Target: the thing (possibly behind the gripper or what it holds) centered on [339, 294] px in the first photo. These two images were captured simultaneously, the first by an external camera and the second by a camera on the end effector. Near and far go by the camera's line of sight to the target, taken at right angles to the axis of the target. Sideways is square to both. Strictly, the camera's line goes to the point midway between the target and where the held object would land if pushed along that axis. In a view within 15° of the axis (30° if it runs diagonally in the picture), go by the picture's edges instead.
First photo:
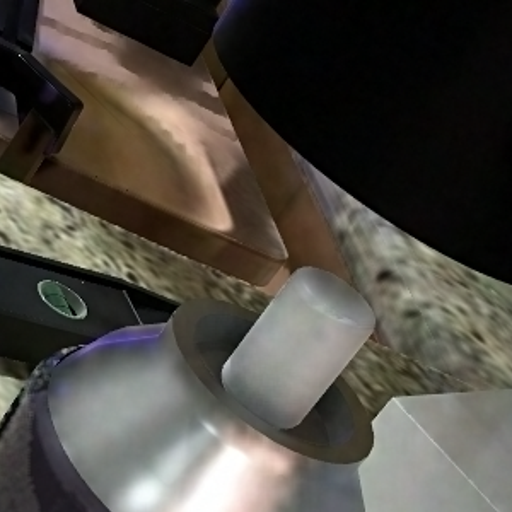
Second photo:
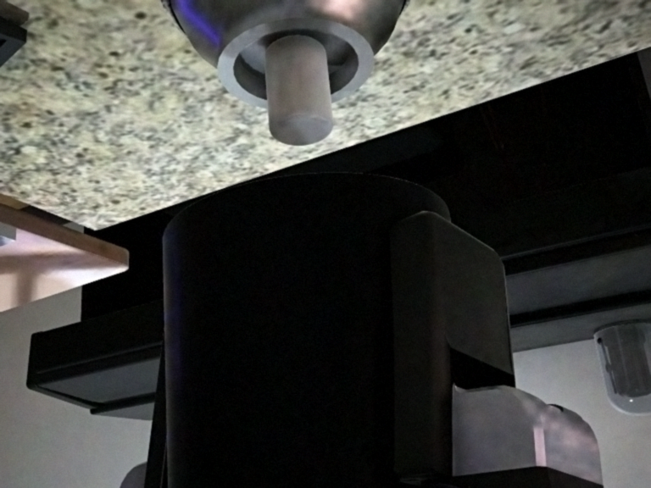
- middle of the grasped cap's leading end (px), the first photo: [400, 148]
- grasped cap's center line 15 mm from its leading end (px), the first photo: [481, 40]
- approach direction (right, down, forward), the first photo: [-0.49, 0.73, 0.48]
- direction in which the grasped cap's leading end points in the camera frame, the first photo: [-0.48, 0.73, 0.48]
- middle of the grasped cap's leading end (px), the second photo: [307, 235]
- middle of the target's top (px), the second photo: [302, 132]
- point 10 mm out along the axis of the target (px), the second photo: [306, 181]
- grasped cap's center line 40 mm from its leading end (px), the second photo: [329, 465]
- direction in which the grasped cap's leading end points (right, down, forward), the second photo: [-0.10, -0.93, 0.35]
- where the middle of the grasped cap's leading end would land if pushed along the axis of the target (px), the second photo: [299, 145]
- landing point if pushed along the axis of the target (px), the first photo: [308, 270]

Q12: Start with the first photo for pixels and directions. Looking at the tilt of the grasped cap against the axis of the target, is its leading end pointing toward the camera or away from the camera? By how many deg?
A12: 0 degrees

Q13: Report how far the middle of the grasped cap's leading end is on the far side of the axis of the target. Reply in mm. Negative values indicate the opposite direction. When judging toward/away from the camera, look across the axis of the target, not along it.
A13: 0.3

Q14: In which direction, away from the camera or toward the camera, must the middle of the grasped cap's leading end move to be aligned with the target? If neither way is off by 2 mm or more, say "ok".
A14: ok

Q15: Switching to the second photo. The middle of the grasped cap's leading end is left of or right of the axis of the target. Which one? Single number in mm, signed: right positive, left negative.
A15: -0.6

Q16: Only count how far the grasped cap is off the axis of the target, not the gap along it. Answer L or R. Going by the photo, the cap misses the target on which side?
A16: L

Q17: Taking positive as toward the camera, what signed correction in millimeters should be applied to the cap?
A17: +4.7 mm

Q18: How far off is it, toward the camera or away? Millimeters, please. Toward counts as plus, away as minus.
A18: -4.7 mm
